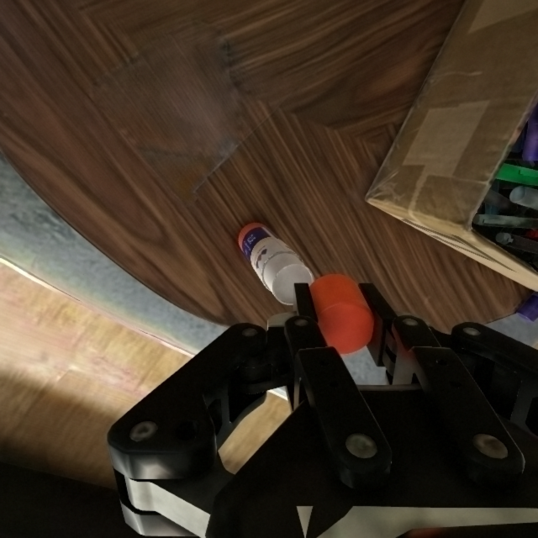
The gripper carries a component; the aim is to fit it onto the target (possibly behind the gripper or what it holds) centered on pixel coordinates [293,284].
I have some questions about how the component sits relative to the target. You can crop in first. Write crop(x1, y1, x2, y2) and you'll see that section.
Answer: crop(250, 240, 420, 410)
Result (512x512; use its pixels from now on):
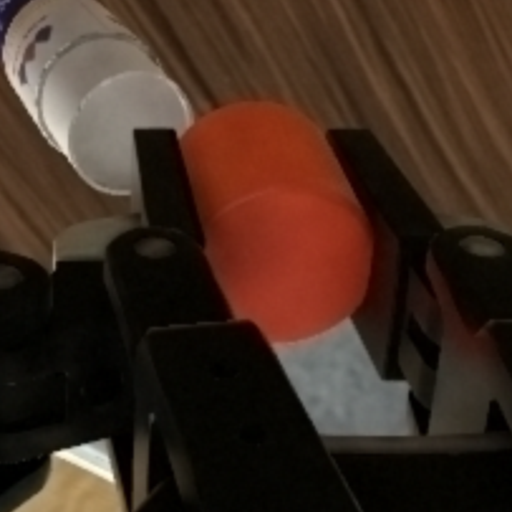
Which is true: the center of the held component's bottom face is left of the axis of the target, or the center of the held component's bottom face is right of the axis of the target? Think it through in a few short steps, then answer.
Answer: Leading end at (248, 176), target at (132, 134)
Gap along the axis ≈ 25.2 mm
Pushed straight on, it lands at (190, 119)
Its miss has a component of 58.6 px right
Scale that way ≈ 5.29 px/mm
Offset = 58.6 / 5.29 = 11.1 mm
Answer: Right
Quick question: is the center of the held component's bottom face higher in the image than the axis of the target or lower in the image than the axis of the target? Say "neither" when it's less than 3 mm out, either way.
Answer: neither
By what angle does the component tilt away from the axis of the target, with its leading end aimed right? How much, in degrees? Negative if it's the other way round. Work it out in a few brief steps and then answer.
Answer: Leading end at (248, 176)
20 mm back along its center line: (275, 248)
If it were straight, that would be at (307, 234)
The difference has a component of 29.3 px left
At about 6.53 px/mm, that's 29.3 / 6.53 = 4.5 mm
Its rear end leans asin(4.5 / 20) = 13° that way, so its leading end points right
Answer: 13
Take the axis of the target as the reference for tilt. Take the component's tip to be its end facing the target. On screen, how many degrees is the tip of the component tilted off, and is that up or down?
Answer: 5°, up
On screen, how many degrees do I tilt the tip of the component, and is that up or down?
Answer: 5°, down
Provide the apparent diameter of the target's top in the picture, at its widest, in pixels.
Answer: 133 px
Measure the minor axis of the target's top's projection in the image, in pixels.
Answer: 116 px
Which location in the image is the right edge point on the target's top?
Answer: (194, 127)
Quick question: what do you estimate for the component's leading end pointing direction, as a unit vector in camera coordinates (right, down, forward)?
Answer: [-0.03, -0.42, 0.91]
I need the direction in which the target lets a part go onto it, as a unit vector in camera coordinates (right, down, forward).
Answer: [-0.25, -0.33, 0.91]
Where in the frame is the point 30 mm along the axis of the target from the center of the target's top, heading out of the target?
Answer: (193, 207)
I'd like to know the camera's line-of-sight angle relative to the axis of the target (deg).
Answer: 29°
